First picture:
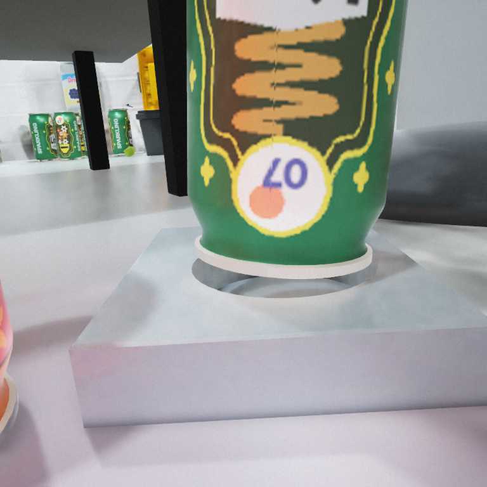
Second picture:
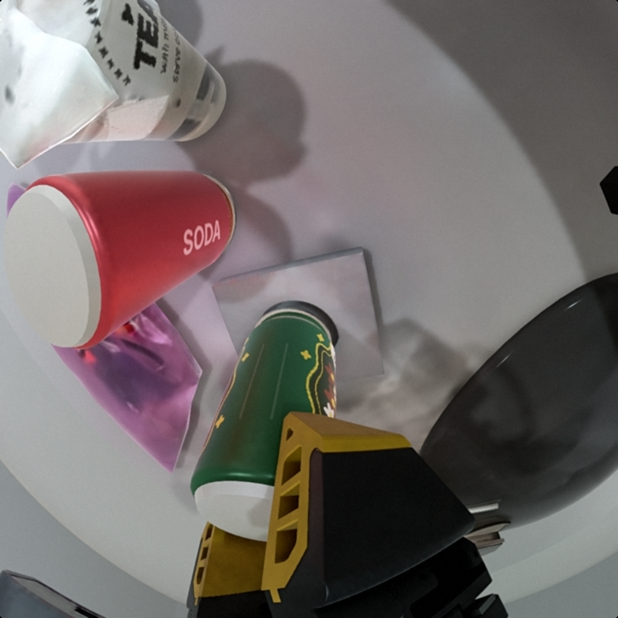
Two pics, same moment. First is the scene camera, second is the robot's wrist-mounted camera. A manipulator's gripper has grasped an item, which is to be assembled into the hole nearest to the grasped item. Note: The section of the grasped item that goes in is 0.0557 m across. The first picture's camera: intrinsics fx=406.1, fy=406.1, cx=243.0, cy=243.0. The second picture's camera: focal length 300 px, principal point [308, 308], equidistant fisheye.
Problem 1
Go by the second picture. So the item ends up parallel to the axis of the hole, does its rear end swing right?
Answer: no

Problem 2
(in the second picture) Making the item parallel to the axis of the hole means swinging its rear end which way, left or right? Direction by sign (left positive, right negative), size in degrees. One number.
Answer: 4.5

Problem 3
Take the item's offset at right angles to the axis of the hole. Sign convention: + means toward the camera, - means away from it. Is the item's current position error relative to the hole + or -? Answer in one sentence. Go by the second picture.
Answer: The error is -.

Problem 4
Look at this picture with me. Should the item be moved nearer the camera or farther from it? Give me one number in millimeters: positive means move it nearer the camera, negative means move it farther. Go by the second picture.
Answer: +0.9 mm

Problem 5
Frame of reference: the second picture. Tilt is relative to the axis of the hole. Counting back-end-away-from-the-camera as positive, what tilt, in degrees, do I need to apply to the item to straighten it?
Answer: -2.9 degrees

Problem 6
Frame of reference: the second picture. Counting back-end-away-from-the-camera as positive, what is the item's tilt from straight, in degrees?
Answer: 2.9 degrees

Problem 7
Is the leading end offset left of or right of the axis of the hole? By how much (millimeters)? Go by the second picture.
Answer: left, 2.4 mm
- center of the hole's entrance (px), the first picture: [282, 260]
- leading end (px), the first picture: [281, 251]
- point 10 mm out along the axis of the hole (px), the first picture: [281, 229]
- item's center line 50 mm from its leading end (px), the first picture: [290, 76]
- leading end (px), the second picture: [291, 342]
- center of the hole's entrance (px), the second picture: [296, 339]
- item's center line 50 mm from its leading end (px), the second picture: [281, 395]
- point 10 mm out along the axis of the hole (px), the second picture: [294, 347]
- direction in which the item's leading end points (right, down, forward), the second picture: [0.06, -0.46, 0.89]
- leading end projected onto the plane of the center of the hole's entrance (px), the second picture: [292, 339]
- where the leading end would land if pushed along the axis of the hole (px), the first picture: [281, 263]

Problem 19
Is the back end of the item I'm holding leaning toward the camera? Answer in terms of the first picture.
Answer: No.

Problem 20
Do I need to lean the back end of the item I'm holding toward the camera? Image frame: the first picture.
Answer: Yes.

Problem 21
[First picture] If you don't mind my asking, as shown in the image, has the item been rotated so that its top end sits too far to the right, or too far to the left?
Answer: Its top end sits 4.6° too far to the right.
